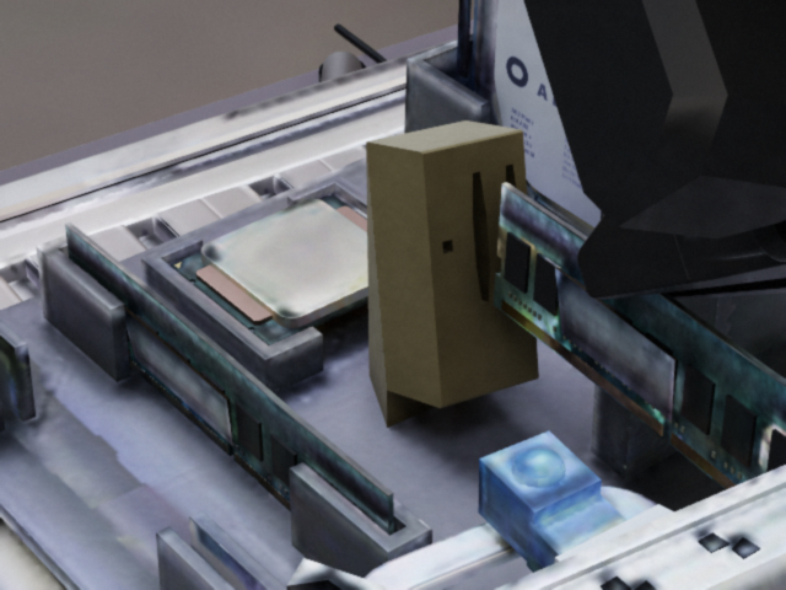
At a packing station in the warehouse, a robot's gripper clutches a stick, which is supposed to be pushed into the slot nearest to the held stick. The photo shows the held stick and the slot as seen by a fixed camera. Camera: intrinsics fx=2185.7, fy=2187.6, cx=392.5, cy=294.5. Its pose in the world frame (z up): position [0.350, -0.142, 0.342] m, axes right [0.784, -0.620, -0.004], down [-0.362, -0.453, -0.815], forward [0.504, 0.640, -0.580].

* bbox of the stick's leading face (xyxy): [492, 182, 507, 304]

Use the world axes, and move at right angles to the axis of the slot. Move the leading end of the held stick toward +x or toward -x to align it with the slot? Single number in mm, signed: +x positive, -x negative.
-0.1

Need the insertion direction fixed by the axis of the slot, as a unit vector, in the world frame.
[0.00, 0.95, -0.33]
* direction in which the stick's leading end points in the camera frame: [-0.46, -0.40, 0.79]
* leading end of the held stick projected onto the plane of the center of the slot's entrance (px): (481, 239)
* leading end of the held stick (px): (500, 244)

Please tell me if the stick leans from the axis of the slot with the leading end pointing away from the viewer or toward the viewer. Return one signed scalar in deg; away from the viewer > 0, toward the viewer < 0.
3.4

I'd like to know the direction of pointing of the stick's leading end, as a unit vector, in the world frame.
[0.18, 0.97, -0.14]
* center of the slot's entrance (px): (481, 238)
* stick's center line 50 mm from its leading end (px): (618, 333)

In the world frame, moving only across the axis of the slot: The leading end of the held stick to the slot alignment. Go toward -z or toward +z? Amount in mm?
+z, 0.4 mm

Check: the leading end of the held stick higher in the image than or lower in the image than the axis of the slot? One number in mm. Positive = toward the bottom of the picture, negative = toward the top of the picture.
0.3
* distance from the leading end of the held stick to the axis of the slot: 0.4 mm
